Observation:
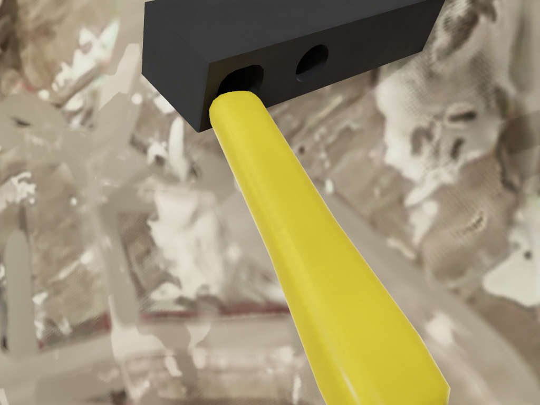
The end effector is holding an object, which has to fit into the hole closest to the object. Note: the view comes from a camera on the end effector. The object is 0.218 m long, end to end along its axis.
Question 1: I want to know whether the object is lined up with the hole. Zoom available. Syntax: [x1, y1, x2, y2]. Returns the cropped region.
[60, 0, 390, 330]
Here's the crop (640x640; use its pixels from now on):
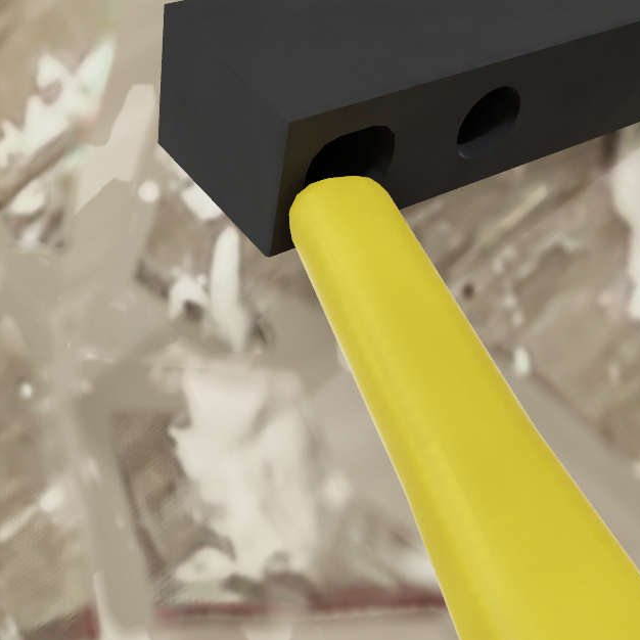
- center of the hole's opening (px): (349, 169)
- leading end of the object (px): (335, 206)
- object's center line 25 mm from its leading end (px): (398, 327)
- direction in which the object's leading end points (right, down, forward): [-0.37, -0.74, 0.57]
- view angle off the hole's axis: 55 deg
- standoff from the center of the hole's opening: 3.3 mm
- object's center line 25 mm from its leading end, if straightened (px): (445, 313)
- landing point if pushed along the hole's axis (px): (321, 193)

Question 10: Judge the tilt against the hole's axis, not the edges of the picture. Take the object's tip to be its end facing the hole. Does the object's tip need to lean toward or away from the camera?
It needs to lean toward the camera.

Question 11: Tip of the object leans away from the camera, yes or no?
Yes

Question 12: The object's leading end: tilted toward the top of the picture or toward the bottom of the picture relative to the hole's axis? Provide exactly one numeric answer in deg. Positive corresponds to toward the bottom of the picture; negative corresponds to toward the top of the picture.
-13

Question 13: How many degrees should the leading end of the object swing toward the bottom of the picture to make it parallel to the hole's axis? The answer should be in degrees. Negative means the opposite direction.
13

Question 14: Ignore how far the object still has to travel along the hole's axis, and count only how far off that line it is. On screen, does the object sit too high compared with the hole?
No

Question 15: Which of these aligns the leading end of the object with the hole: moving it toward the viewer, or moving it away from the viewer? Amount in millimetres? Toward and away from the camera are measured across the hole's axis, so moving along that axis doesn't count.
1.1 mm away

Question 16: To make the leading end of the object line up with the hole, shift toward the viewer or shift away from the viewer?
away
